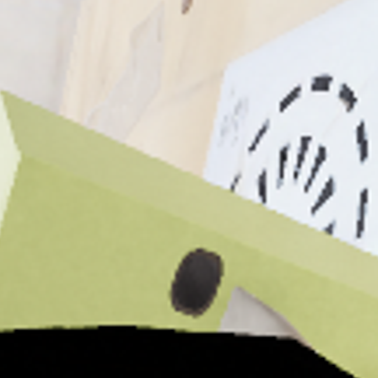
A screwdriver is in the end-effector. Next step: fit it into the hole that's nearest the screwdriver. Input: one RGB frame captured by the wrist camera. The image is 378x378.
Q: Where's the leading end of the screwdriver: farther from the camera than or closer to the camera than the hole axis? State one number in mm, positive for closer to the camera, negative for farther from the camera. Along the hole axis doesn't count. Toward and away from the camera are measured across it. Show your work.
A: Leading end at (229, 309), hole at (196, 283)
Gap along the axis ≈ 24.4 mm
Pushed straight in, it lands at (194, 239)
Its miss has a component of 44.1 px closer to the camera
Scale that way ≈ 6.93 px/mm
Offset = 44.1 / 6.93 = 6.4 mm
Answer: 6.4
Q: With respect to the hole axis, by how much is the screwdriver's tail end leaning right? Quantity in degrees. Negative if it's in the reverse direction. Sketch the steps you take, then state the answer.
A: Leading end at (229, 309)
10 mm back along its center line: (267, 341)
If it were straight, that would be at (246, 342)
The difference has a component of 19.6 px right
At about 8.22 px/mm, that's 19.6 / 8.22 = 2.4 mm
Its tail end leans asin(2.4 / 10) = 14° that way, so its leading end points left
Answer: 14
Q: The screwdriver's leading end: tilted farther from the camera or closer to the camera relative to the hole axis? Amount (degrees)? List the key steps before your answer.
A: Leading end at (229, 309)
10 mm back along its center line: (267, 341)
If it were straight, that would be at (246, 342)
The difference has a component of 5.7 px farther from the camera
At about 7.41 px/mm, that's 5.7 / 7.41 = 0.8 mm
Its tail end leans asin(0.8 / 10) = 5° that way, so its leading end points closer to the camera
Answer: 5° closer
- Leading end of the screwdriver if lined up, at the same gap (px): (231, 354)
